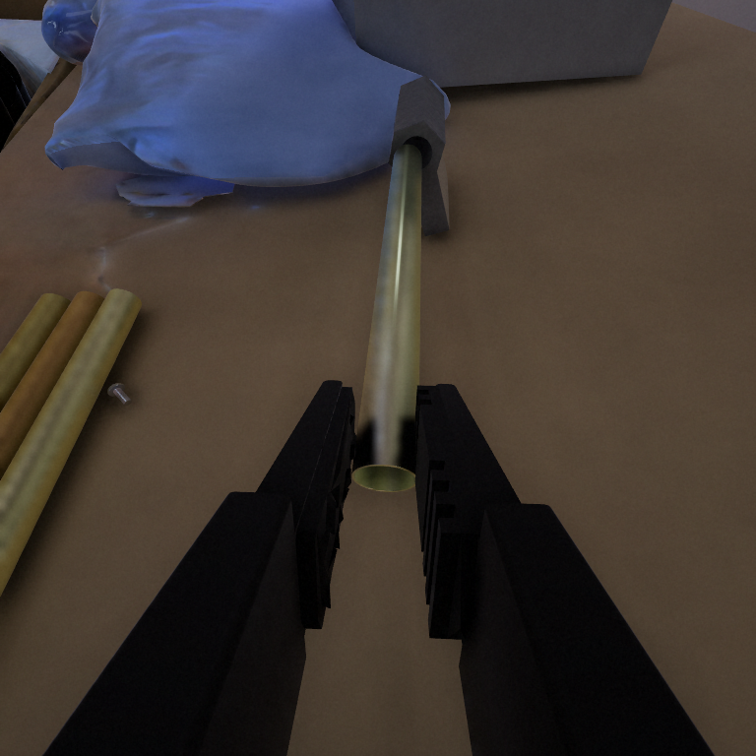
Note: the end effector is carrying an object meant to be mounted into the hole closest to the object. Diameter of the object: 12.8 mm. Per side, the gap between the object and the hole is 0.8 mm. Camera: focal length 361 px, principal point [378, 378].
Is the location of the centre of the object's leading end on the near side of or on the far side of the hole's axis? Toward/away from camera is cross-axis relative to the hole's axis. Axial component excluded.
Far side

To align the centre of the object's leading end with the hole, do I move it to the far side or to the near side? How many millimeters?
1.7 mm to the near side

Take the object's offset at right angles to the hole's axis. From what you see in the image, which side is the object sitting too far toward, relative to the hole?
The left

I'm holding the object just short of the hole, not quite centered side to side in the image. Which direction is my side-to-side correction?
Rightward.

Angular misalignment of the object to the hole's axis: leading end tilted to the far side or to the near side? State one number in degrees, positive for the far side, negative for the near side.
4.4

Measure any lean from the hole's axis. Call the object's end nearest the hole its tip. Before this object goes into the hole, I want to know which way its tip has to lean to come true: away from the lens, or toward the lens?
Toward the lens

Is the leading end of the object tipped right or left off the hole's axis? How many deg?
0.5 degrees left

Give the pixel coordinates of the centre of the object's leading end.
[407, 160]

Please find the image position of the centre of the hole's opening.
[416, 154]

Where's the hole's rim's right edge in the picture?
[432, 154]

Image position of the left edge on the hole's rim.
[400, 153]

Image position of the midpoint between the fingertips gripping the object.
[387, 419]

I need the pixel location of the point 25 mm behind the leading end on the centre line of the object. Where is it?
[405, 185]

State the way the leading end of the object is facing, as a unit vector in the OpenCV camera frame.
[0.08, -0.78, 0.62]

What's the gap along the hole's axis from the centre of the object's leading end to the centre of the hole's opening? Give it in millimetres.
2.3 mm

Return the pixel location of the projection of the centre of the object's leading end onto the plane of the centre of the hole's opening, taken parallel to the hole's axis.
[407, 157]
